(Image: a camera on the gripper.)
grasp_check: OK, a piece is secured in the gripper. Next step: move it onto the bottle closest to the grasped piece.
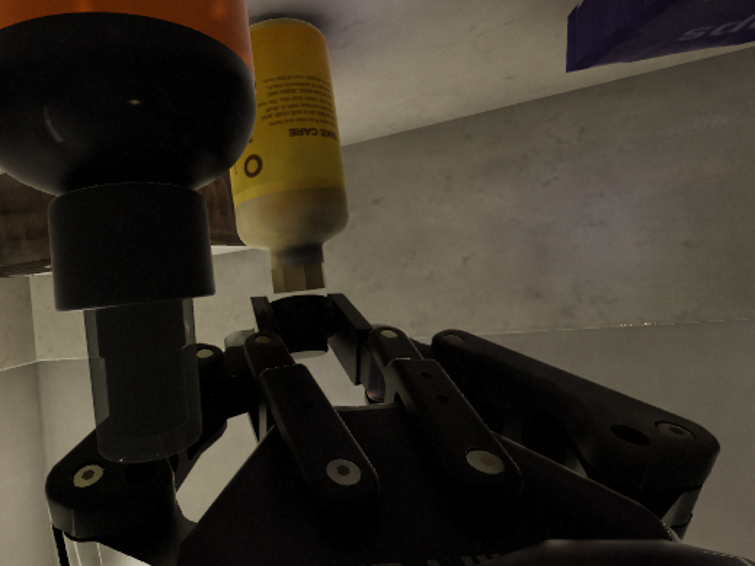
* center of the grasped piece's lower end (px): (297, 304)
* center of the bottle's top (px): (300, 290)
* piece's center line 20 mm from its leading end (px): (304, 353)
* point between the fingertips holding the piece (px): (294, 315)
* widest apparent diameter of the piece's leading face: 67 px
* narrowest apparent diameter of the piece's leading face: 18 px
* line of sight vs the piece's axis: 74°
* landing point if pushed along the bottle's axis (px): (296, 291)
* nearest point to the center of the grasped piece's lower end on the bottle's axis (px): (302, 304)
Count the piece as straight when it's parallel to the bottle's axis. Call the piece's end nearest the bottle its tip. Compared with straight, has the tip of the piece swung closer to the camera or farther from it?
farther
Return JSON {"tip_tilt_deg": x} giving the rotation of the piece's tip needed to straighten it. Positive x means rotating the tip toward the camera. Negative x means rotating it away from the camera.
{"tip_tilt_deg": 19}
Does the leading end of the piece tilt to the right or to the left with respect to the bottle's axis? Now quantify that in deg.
0°
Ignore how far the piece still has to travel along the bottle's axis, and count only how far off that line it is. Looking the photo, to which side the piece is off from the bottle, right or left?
Left
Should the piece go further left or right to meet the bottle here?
right
